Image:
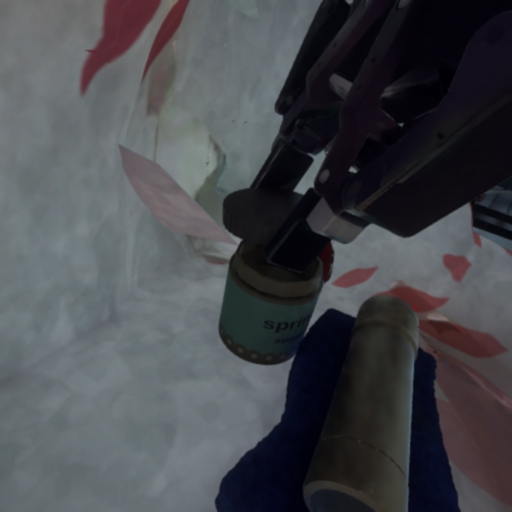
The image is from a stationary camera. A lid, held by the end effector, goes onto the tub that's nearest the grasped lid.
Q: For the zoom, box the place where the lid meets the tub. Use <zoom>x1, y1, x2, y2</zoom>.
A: <zoom>180, 170, 370, 360</zoom>
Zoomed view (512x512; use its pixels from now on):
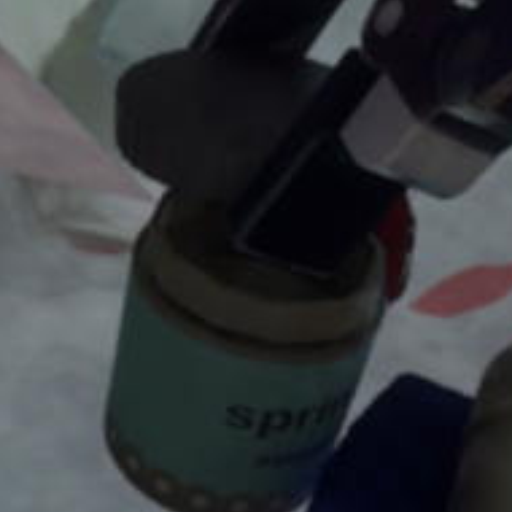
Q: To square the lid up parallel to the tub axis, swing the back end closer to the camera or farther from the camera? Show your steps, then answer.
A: If it were straight, the lid would be seen about 66° from end-on
It's seen about 64° from end-on
Its back end leans 66 - 64 = 2° closer to the camera, so its leading end points farther from the camera
=> farther
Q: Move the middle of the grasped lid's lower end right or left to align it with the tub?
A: right
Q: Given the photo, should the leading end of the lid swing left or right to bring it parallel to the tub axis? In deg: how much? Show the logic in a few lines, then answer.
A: Leading end at [242, 139]
10 mm back along its center line: [247, 91]
If it were straight, that would be at [253, 91]
The difference has a component of 6.1 px left
At about 5.4 px/mm, that's 6.1 / 5.4 = 1.1 mm
Its back end leans asin(1.1 / 10) = 6° that way, so its leading end points right
=> 6° left
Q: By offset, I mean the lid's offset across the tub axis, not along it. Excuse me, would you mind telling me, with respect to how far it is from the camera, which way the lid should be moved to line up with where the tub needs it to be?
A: Nearer the camera
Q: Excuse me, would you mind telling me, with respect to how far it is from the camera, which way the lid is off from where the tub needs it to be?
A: Too far from the camera
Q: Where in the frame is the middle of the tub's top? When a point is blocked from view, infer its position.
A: [269, 233]
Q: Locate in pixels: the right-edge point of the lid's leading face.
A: [370, 157]
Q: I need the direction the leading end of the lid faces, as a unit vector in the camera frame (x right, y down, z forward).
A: [-0.06, 0.84, 0.54]
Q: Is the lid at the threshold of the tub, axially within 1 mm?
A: no
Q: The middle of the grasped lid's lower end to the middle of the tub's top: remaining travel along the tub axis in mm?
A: 7.9 mm
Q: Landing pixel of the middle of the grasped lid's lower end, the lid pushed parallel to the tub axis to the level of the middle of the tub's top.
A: [234, 176]
